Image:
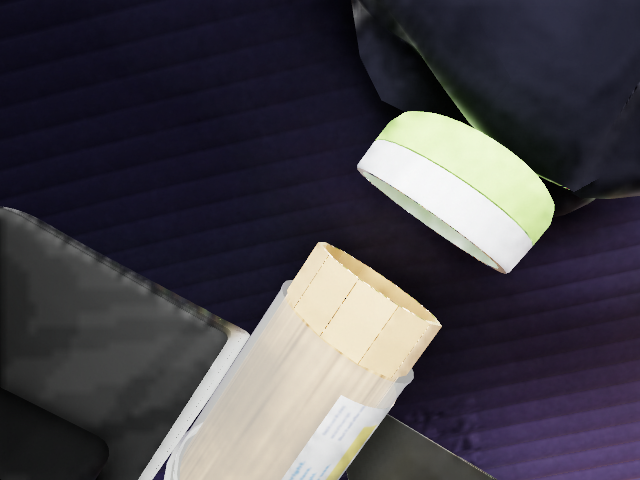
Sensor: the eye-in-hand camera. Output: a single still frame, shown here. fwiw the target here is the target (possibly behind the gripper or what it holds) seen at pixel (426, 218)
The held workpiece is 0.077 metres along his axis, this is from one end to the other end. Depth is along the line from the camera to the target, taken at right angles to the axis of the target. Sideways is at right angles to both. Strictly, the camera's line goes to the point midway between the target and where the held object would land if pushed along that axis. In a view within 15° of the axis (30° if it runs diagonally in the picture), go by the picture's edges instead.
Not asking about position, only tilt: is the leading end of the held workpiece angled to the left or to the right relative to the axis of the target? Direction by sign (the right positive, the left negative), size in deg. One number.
-4
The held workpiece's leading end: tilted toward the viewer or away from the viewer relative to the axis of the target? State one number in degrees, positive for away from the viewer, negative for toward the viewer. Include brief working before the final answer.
Leading end at (377,280)
50 mm back along its center line: (282,419)
If it were straight, that would be at (276,406)
The difference has a component of 5.8 px toward the viewer
At about 2.23 px/mm, that's 5.8 / 2.23 = 2.6 mm
Its back end leans asin(2.6 / 50) = 3° that way, so its leading end points away from the viewer
=> +3
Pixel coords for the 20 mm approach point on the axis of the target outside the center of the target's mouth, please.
(378,278)
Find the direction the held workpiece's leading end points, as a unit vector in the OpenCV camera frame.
[0.54, -0.83, -0.11]
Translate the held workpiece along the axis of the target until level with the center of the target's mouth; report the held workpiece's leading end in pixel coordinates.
(426,219)
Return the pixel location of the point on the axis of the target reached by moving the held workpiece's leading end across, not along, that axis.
(376,280)
